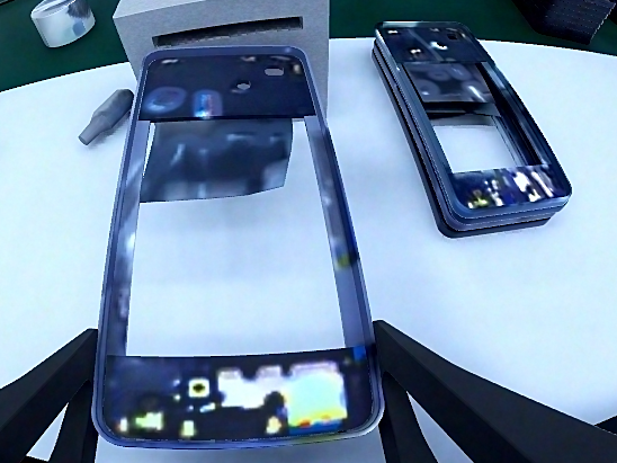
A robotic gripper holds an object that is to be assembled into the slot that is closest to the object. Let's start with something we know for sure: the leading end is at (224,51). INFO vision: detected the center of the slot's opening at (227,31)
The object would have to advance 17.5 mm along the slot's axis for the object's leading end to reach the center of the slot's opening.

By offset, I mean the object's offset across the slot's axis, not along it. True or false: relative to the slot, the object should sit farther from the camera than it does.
False

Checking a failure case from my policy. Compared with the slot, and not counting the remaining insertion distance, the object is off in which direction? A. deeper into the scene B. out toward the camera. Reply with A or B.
A

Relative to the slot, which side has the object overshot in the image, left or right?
Left

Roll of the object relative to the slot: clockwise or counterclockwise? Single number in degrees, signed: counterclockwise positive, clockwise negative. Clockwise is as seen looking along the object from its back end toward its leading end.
-8

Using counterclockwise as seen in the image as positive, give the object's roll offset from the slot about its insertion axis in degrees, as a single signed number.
-8

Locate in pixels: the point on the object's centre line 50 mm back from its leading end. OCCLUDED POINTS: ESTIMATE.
(227,120)

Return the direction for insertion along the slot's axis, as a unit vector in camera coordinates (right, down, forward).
[-0.03, -0.83, 0.55]

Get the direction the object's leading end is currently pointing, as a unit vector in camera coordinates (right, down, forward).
[-0.04, -0.83, 0.56]

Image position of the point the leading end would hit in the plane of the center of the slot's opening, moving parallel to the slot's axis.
(224,33)

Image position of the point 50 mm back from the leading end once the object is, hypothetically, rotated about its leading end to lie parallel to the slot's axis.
(226,120)

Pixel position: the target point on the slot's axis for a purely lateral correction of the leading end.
(227,49)

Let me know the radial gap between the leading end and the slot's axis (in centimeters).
0.18 cm
